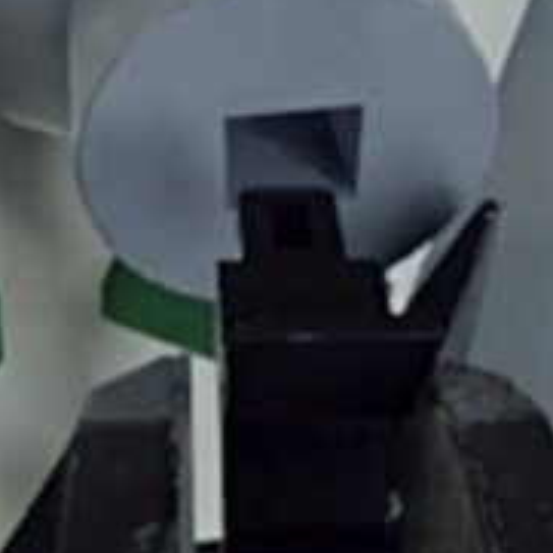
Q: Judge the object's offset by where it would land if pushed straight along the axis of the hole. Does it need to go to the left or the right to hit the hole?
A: right
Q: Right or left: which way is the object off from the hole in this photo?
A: It's off to the left.
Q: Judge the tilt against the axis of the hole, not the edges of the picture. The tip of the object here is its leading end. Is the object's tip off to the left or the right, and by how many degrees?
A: The right, 4.7°
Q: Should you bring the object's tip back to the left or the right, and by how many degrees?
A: The left, 4.7°
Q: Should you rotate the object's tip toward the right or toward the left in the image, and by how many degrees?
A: Toward the left, 4.7°
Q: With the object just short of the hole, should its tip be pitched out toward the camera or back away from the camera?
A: Out toward the camera
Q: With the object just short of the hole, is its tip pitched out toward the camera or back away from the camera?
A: Back away from the camera
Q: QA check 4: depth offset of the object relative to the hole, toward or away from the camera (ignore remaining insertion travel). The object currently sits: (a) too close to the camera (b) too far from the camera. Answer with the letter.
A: a
